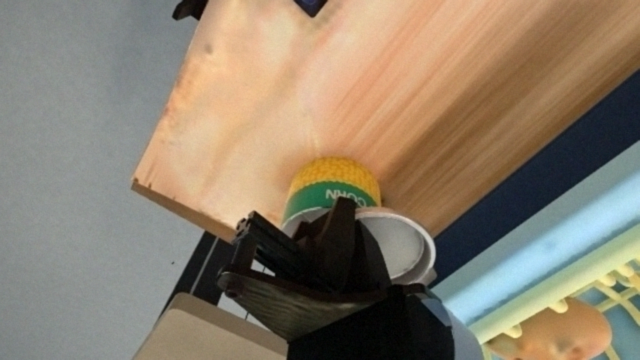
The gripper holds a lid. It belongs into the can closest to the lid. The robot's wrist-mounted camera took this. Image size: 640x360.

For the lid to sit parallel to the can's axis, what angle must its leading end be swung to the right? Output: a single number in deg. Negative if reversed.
+1.8

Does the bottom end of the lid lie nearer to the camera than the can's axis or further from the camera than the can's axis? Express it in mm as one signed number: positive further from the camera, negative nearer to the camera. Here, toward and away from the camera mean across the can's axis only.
-8

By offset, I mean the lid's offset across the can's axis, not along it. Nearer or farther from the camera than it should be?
nearer
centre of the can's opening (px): (329, 250)
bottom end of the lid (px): (371, 245)
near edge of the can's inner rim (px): (328, 208)
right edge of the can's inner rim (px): (382, 252)
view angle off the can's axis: 44.6°
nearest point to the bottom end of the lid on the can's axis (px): (329, 254)
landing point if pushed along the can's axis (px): (371, 241)
